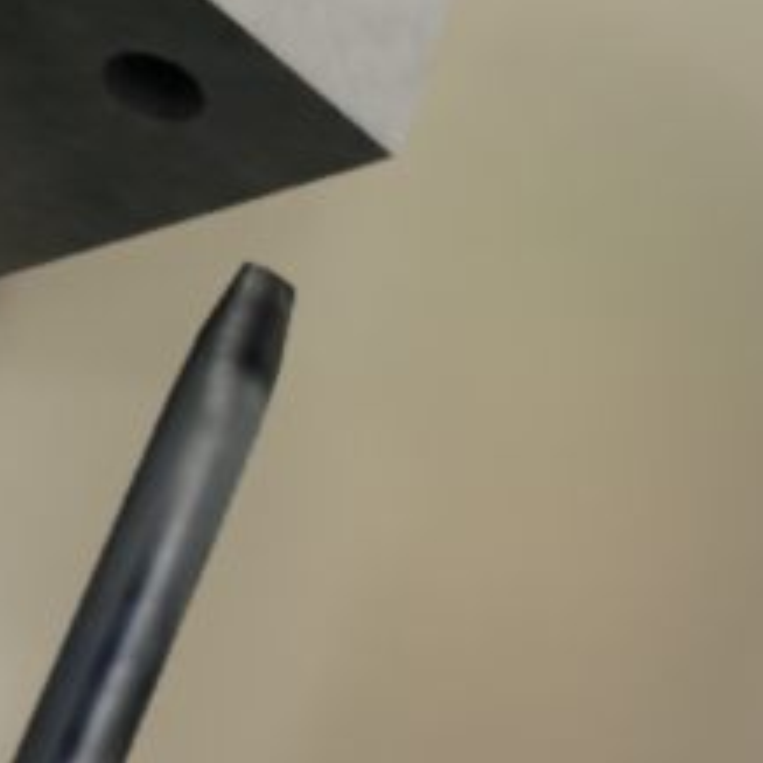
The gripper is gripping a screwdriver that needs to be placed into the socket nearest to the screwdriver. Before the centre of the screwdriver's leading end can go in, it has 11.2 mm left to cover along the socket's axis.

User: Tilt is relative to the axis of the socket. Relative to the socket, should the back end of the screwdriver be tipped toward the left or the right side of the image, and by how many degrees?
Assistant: Toward the right side, 4 degrees
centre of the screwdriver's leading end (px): [270, 277]
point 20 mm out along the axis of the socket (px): [39, 386]
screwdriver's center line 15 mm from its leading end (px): [167, 519]
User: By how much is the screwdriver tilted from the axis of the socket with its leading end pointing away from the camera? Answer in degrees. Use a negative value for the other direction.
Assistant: 0
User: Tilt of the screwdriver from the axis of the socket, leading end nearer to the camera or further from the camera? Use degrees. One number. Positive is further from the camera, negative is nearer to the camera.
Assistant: 0
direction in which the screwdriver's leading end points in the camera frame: [0.38, -0.85, 0.38]
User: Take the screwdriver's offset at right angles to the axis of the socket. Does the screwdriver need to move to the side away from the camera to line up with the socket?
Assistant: Yes
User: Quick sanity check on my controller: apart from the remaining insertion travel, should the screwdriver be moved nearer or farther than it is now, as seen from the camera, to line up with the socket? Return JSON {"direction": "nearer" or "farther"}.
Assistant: {"direction": "farther"}
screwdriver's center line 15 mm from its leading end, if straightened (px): [185, 526]
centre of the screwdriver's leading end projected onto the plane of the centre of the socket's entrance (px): [327, 109]
